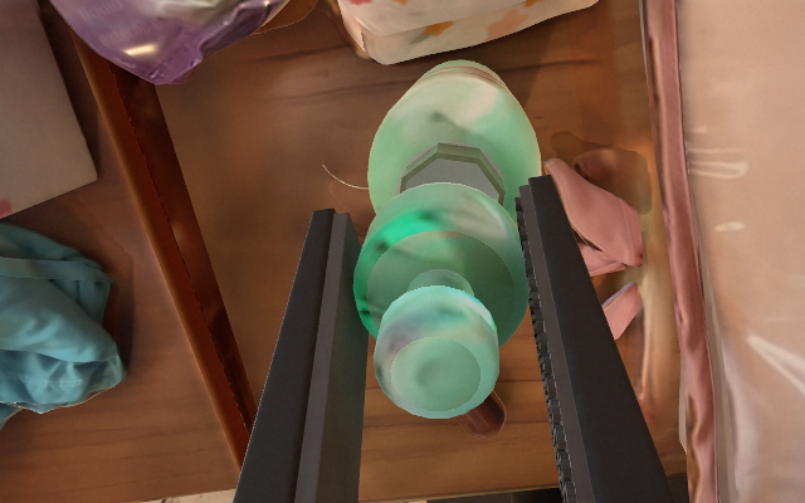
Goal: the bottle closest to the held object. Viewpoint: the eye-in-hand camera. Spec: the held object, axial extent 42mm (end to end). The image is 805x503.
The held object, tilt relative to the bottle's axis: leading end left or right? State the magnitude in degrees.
Left, 2 deg

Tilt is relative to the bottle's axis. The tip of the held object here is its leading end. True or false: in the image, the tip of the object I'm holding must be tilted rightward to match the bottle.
True

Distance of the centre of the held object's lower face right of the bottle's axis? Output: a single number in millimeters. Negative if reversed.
-0.1

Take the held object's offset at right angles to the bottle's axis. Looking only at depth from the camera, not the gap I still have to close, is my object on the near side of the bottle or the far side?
It's on the far side.

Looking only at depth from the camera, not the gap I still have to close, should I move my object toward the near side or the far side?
Toward the near side.

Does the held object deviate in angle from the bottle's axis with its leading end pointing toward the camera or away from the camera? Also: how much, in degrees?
Toward, 5 deg

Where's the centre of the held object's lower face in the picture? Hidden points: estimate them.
(442,257)

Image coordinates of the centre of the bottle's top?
(449,206)

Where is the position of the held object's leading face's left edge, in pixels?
(363,247)

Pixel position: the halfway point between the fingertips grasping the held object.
(437,237)

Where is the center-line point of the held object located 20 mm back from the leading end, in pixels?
(439,303)

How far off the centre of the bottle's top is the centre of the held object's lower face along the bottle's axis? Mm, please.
29.1 mm

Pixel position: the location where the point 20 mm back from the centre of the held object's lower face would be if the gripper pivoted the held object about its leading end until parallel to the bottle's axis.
(437,294)

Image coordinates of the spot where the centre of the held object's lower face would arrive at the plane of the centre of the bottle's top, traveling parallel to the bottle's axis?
(447,218)
